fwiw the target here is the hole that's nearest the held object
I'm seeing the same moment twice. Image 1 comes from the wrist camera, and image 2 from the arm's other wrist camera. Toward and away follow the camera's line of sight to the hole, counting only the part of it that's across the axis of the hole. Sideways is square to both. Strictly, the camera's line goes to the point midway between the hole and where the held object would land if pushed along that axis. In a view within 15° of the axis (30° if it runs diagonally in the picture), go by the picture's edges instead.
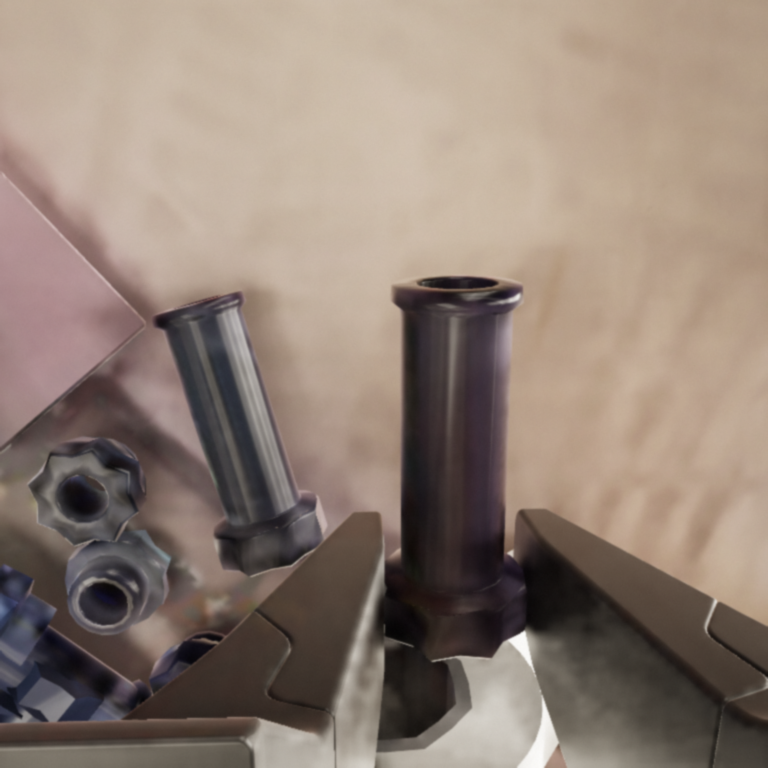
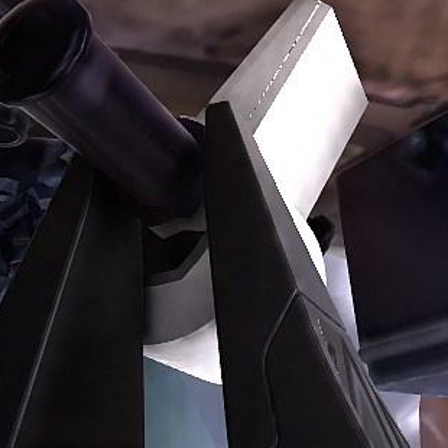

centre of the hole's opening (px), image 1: (379, 685)
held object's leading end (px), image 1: (451, 620)
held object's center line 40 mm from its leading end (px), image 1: (456, 331)
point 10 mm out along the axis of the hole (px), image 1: (380, 621)
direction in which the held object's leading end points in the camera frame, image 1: [0.01, 0.96, 0.28]
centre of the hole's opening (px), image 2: (156, 219)
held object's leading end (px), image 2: (184, 184)
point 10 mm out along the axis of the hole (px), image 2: (132, 200)
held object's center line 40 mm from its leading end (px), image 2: (56, 67)
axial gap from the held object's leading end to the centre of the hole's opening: 9.0 mm
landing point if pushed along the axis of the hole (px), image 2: (204, 203)
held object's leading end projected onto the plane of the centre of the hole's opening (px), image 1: (449, 677)
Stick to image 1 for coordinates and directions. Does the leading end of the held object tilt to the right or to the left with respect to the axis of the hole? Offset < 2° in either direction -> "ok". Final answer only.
ok
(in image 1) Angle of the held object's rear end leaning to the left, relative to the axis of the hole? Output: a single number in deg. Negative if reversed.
1
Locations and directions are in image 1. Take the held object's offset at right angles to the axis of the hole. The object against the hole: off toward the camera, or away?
away
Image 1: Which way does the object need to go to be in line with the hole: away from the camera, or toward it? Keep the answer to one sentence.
It needs to go toward the camera.
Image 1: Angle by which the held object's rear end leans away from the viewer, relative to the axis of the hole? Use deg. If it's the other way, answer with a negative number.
0
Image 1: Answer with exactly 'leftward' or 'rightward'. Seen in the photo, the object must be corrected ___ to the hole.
leftward
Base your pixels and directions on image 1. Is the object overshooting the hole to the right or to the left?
right
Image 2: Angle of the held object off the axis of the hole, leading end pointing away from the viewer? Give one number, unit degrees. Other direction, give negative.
0
